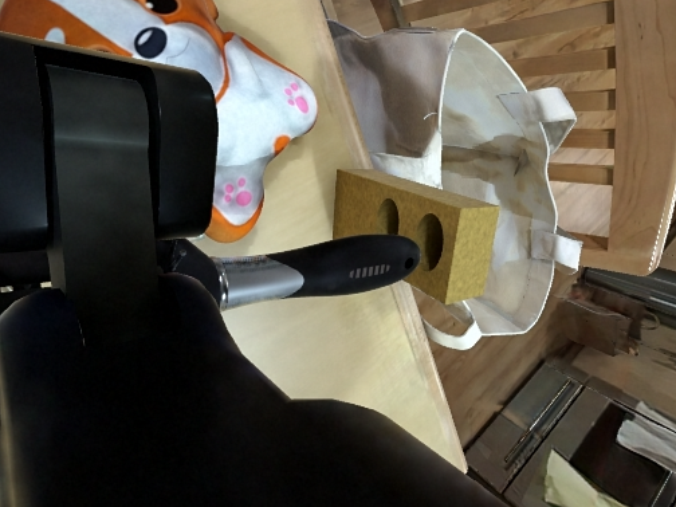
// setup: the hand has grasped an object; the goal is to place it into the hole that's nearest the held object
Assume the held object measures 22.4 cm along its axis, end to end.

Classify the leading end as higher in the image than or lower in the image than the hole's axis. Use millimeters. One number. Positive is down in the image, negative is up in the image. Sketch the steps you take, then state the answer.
Leading end at x=419, y=255, hole at x=428, y=242
Gap along the axis ≈ 6.8 mm
Pushed straight in, it lands at x=427, y=254
Its miss has a component of 11.3 px down in the image
Scale that way ≈ 1.77 px/mm
Offset = 11.3 / 1.77 = 6.4 mm
Answer: 6.4
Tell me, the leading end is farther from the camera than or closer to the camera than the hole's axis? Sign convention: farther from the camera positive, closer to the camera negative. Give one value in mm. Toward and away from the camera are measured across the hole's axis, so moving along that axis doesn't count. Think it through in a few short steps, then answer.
Leading end at x=419, y=255, hole at x=428, y=242
Gap along the axis ≈ 6.8 mm
Pushed straight in, it lands at x=427, y=254
Its miss has a component of 2.1 px farther from the camera
Scale that way ≈ 1.21 px/mm
Offset = 2.1 / 1.21 = 1.7 mm
Answer: 1.7
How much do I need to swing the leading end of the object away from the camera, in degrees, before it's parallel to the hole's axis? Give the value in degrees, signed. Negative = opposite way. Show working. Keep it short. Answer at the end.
If it were straight, the object would be seen about 48° from end-on
It's seen about 46° from end-on
Its back end leans 48 - 46 = 2° closer to the camera, so its leading end points farther from the camera
Answer: -2
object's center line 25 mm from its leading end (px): x=384, y=261
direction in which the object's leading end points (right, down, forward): [0.75, -0.08, 0.65]
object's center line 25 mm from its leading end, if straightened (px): x=383, y=261
